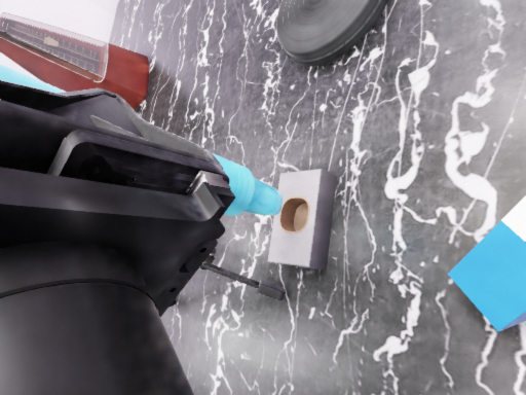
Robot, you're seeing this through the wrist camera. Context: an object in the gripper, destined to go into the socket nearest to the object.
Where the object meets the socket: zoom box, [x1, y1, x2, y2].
[210, 140, 350, 280]
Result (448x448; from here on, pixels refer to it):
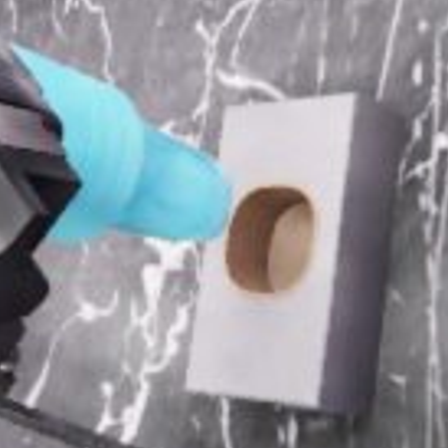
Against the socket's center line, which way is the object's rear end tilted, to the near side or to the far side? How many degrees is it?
0.6° to the near side
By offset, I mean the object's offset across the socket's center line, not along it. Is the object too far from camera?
No
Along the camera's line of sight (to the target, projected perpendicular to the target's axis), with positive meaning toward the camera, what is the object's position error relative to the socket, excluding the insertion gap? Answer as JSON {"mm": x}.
{"mm": 4.2}
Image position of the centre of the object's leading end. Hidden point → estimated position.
(209, 205)
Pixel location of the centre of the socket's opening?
(268, 239)
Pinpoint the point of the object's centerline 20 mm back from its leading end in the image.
(144, 183)
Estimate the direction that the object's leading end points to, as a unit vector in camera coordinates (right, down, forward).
[0.69, 0.24, 0.69]
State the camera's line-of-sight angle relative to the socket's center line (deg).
41.7
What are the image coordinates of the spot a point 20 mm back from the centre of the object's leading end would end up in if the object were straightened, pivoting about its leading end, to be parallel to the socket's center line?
(144, 183)
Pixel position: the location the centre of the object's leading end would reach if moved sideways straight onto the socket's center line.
(192, 213)
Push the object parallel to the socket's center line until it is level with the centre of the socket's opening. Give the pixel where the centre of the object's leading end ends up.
(285, 232)
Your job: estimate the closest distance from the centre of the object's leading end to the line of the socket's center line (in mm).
5.1
